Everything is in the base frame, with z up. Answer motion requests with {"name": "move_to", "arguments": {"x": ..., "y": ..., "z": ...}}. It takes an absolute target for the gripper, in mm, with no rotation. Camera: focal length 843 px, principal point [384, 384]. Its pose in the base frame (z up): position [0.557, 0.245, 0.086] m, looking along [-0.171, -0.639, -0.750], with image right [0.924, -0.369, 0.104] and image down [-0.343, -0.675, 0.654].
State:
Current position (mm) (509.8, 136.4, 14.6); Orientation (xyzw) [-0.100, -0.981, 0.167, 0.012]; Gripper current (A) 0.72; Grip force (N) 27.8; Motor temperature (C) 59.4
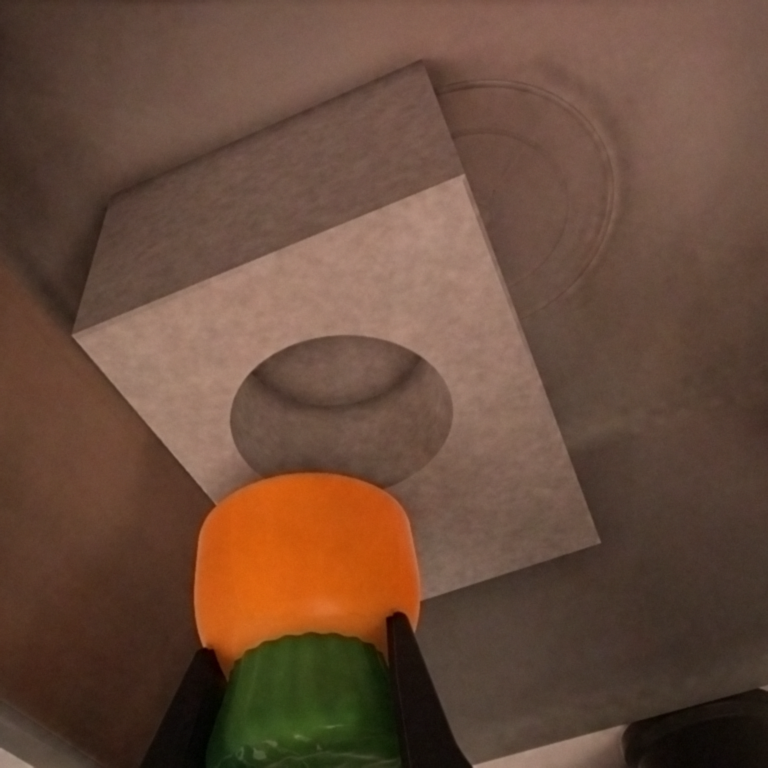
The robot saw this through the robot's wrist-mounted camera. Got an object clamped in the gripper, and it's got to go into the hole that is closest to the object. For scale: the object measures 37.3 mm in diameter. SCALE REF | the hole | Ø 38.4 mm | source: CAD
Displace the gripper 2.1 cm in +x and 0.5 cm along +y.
{"name": "move_to", "arguments": {"x": 530.8, "y": 141.4, "z": 14.6}}
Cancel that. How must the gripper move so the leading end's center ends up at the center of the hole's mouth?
{"name": "move_to", "arguments": {"x": 523.6, "y": 149.7, "z": 4.5}}
